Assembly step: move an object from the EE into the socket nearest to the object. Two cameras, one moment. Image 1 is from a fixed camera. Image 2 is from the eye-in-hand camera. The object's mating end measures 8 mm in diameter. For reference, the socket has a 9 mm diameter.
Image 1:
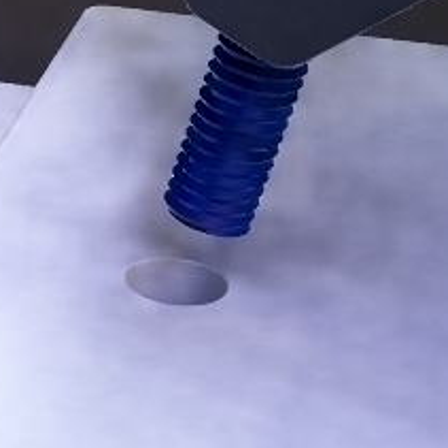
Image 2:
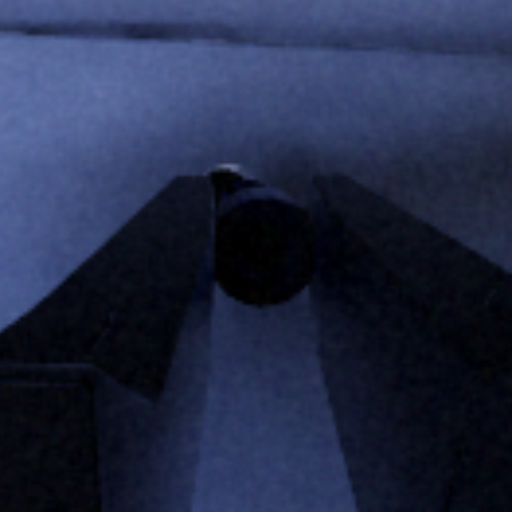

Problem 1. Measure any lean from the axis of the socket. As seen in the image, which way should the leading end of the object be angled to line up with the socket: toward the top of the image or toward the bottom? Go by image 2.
bottom
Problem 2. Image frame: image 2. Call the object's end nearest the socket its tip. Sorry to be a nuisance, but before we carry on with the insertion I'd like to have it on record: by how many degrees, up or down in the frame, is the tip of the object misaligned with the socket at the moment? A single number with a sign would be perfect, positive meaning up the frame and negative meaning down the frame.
+11°
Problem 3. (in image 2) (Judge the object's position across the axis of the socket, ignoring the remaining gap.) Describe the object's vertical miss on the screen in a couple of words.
Too far down
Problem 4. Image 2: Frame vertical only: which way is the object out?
Toward the bottom
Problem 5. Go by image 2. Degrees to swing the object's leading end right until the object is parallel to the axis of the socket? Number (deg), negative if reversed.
0
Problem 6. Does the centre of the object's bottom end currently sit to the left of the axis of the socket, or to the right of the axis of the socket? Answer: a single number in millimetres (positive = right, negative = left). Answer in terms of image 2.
2
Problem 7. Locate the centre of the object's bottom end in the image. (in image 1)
(205, 214)
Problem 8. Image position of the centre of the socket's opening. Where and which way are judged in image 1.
(176, 280)
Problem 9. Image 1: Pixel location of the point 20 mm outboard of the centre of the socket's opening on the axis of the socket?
(202, 69)
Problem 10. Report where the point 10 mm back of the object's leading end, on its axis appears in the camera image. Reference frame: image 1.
(241, 114)
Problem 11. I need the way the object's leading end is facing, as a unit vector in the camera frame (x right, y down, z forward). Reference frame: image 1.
[-0.19, 0.84, 0.50]
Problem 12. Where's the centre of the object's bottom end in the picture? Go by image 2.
(245, 207)
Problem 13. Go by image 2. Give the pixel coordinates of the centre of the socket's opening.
(227, 195)
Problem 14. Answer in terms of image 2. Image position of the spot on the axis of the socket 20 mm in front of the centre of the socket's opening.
(235, 192)
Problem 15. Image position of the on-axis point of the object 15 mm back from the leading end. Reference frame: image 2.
(254, 229)
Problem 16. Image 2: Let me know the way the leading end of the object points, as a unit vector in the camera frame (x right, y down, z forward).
[0.00, -0.03, 1.00]
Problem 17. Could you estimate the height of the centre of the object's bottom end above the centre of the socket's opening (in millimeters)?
6
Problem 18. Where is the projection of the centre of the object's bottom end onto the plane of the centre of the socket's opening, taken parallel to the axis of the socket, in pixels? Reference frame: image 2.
(242, 207)
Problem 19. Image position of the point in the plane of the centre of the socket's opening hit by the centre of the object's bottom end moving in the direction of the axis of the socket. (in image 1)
(198, 271)
